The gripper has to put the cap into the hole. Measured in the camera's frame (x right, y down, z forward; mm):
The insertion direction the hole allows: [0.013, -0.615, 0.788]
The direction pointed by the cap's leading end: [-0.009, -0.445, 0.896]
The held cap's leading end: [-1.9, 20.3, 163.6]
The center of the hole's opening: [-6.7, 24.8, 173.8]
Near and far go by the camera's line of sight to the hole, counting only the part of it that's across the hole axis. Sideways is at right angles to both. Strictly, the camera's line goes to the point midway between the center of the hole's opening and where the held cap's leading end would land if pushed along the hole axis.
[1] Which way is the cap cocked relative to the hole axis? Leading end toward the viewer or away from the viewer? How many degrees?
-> 12° away

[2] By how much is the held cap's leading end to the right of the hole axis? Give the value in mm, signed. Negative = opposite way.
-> 4.4

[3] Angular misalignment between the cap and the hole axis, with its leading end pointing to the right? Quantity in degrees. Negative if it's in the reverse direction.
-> -1

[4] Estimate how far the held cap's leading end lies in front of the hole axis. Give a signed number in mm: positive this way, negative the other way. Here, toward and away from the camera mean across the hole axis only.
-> 10.1
